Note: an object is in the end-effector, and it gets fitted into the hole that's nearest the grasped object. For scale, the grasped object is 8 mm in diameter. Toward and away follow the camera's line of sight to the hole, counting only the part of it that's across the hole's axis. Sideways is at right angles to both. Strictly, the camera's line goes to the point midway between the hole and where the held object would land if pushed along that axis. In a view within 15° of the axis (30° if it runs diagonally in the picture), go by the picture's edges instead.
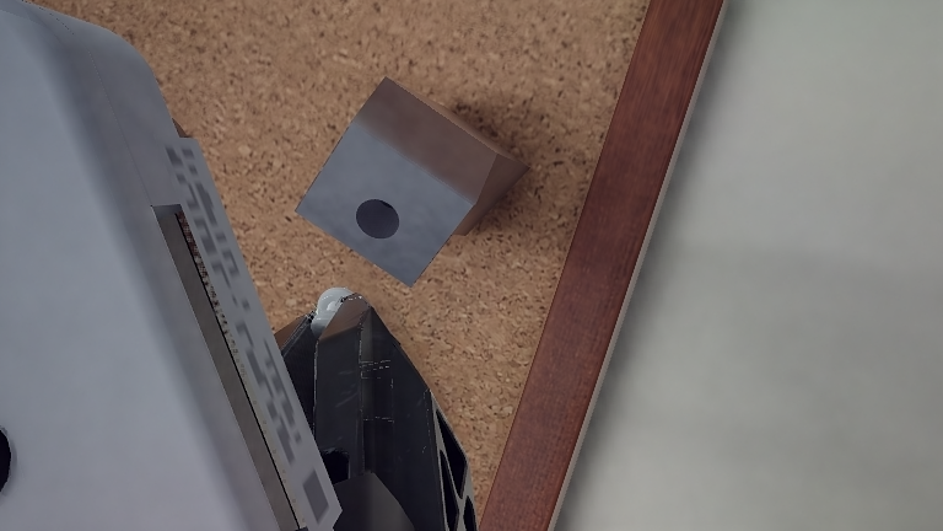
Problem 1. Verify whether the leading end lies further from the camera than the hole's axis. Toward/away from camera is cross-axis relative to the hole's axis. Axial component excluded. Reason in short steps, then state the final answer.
Leading end at (346, 286), hole at (377, 219)
Gap along the axis ≈ 28.0 mm
Pushed straight in, it lands at (384, 219)
Its miss has a component of 3.1 px nearer to the camera
Scale that way ≈ 3.75 px/mm
Offset = 3.1 / 3.75 = 0.8 mm
=> no
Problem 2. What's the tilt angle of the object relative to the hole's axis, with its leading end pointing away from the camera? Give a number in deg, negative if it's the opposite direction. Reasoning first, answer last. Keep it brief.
If it were straight, the object would be seen about 37° from end-on
It's seen about 21° from end-on
Its tail end leans 37 - 21 = 16° nearer to the camera, so its leading end points further from the camera
=> 16
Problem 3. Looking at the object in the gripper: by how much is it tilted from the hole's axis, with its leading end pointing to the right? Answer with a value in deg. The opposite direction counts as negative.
-3
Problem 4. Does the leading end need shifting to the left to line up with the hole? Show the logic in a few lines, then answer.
Leading end at (346, 286), hole at (377, 219)
Gap along the axis ≈ 28.0 mm
Pushed straight in, it lands at (384, 219)
Its miss has a component of 6.5 px to the right
Scale that way ≈ 4.5 px/mm
Offset = 6.5 / 4.5 = 1.4 mm
=> yes
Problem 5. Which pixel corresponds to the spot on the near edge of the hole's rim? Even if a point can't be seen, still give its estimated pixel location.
(387, 202)
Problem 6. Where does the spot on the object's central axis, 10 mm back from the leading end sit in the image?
(339, 303)
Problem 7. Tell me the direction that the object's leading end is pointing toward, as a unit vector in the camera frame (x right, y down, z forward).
[0.01, -0.31, 0.95]
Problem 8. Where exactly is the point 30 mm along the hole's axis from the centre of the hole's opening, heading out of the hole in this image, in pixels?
(335, 290)
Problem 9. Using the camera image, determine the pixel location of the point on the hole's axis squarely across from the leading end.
(338, 285)
